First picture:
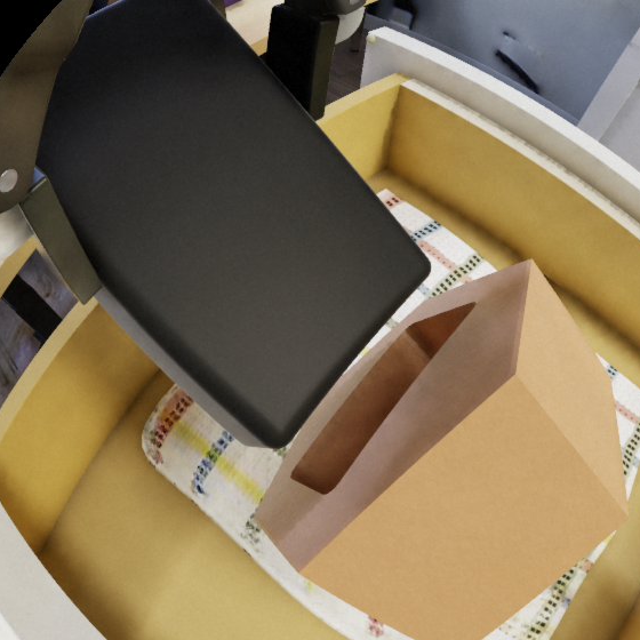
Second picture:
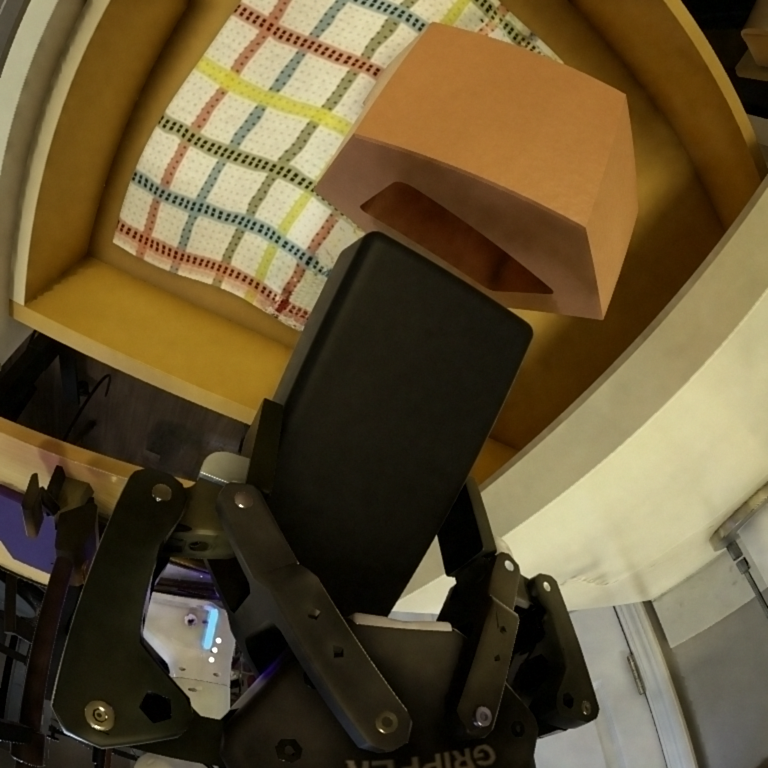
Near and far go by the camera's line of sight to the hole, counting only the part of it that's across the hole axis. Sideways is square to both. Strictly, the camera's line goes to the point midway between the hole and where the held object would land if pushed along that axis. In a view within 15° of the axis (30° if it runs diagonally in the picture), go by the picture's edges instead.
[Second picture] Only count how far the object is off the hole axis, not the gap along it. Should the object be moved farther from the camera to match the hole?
No
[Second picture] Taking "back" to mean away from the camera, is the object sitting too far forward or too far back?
too far back
